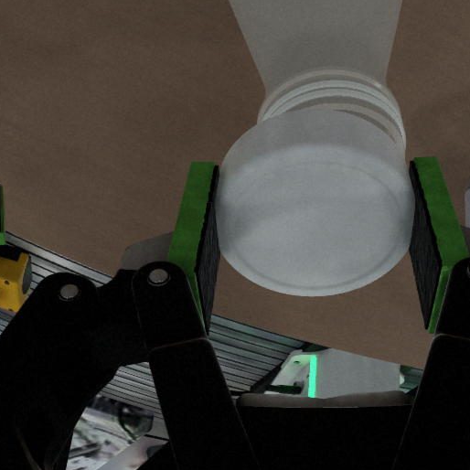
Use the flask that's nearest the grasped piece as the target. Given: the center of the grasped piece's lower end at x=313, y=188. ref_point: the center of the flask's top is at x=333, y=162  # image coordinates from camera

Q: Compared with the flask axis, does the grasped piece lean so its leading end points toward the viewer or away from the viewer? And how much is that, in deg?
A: Away, 6°

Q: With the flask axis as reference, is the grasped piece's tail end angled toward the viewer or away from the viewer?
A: Toward

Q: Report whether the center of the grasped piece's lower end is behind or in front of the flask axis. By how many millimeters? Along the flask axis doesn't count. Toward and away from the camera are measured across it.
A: In front, 3.6 mm

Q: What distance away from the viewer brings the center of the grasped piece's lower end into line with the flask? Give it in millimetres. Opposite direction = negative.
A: +3.6

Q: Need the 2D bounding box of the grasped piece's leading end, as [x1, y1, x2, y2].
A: [218, 107, 408, 255]

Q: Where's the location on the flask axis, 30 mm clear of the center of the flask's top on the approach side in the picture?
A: x=339, y=235

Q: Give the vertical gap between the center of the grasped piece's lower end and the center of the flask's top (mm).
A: 14.5 mm

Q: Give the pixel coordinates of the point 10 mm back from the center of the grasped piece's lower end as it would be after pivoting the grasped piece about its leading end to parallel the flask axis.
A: x=314, y=213

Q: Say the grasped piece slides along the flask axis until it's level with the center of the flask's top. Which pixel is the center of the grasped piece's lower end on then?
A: x=312, y=155
